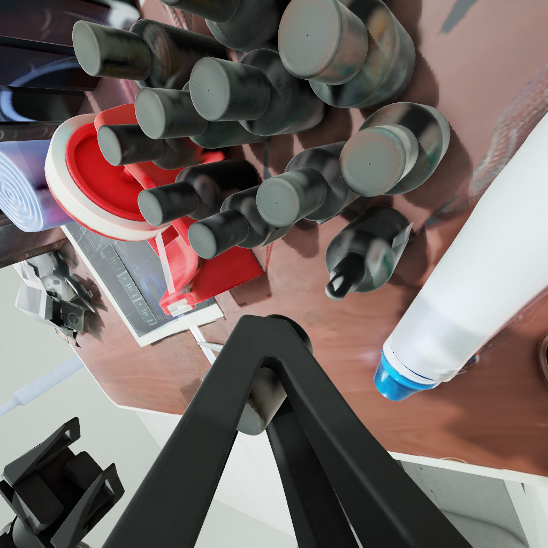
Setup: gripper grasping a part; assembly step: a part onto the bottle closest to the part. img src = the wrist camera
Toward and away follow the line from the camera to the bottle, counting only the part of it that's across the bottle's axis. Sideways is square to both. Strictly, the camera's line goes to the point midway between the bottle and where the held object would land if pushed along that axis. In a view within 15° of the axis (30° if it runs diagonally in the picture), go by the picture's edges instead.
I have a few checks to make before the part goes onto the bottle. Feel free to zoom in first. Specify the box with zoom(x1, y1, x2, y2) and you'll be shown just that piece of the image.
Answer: zoom(220, 240, 360, 380)
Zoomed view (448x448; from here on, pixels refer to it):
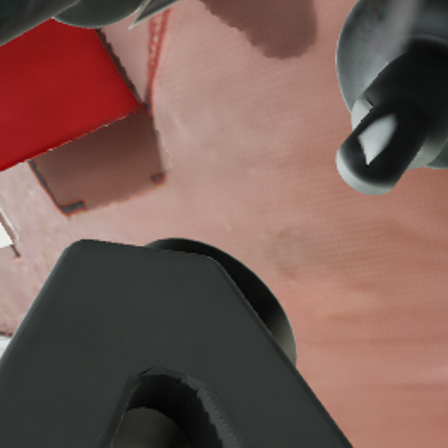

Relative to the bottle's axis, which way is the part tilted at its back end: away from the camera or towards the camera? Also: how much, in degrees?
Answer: 0°

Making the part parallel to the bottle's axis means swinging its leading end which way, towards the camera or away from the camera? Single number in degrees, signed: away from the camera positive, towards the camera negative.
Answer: 0

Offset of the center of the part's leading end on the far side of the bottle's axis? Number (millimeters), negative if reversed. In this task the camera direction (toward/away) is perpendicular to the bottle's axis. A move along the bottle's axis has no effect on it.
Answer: -0.4
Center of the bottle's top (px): (367, 166)
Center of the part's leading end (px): (208, 320)
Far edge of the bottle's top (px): (350, 186)
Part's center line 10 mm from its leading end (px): (156, 382)
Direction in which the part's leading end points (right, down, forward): [0.53, -0.42, 0.74]
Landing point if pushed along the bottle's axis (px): (348, 149)
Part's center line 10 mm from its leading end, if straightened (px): (156, 383)
